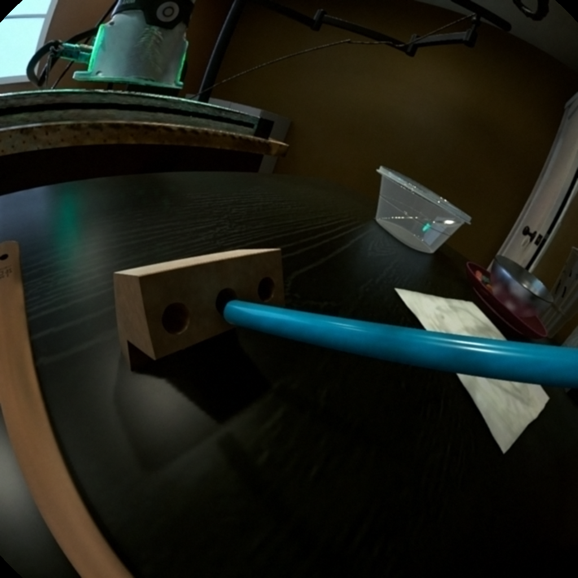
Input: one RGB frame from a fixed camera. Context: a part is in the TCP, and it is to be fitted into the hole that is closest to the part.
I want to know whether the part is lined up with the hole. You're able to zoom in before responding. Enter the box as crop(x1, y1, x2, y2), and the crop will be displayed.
crop(190, 240, 320, 370)
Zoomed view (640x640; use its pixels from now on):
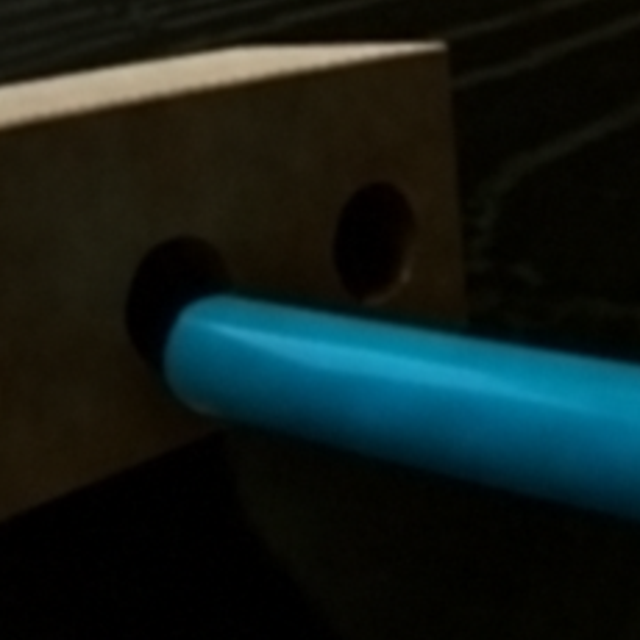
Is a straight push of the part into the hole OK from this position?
No. Move the part 2.6 mm toward the top of the picture. Then push it straight in.
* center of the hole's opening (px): [182, 305]
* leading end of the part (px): [202, 351]
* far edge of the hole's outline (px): [234, 316]
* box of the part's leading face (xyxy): [156, 294, 245, 408]
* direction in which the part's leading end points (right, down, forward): [-0.79, -0.08, 0.61]
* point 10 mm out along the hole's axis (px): [290, 325]
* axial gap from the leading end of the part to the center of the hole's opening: 2.1 mm
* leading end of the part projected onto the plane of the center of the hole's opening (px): [181, 347]
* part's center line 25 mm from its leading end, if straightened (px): [524, 418]
